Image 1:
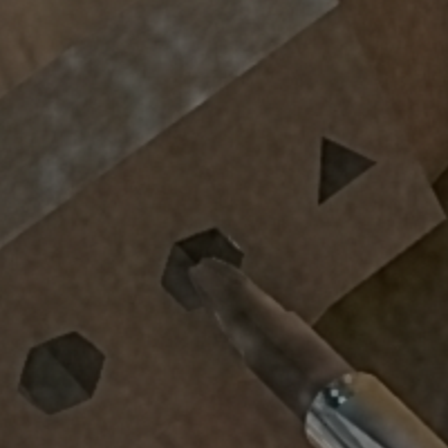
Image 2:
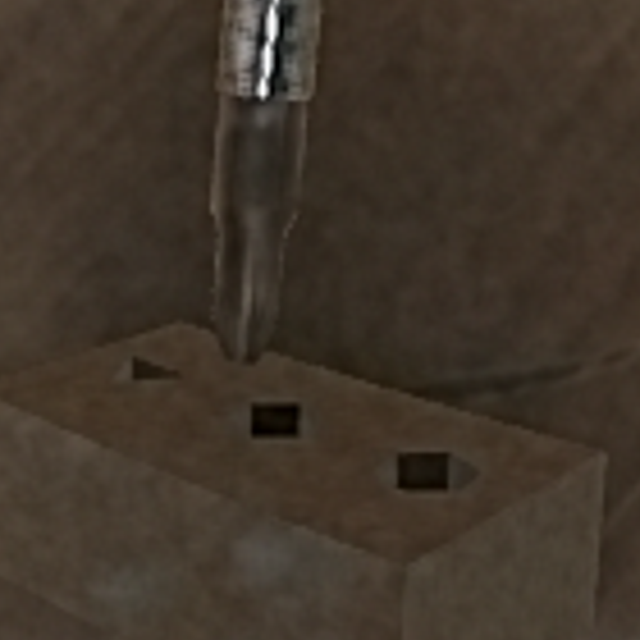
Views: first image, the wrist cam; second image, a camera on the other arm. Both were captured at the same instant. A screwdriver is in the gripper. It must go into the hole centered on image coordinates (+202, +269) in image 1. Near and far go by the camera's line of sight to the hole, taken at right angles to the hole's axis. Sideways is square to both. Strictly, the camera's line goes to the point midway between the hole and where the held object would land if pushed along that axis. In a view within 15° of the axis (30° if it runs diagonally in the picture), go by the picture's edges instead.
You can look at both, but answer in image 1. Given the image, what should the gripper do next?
Swing the screwdriver's rear end 6° to the near side, pivoting on its leading end. Shift the screwdriver 6.7 mm to the far side. Then guide it straight in.
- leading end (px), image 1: [199, 269]
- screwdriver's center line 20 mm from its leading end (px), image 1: [316, 383]
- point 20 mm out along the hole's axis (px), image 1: [302, 365]
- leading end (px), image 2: [240, 362]
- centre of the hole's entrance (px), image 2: [275, 420]
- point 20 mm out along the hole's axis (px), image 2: [279, 217]
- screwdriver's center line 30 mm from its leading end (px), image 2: [269, 29]
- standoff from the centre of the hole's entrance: 8.1 mm
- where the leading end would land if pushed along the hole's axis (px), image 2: [239, 444]
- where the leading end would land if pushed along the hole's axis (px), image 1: [160, 231]

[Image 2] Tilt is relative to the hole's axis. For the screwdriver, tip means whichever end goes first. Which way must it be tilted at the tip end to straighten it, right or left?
right
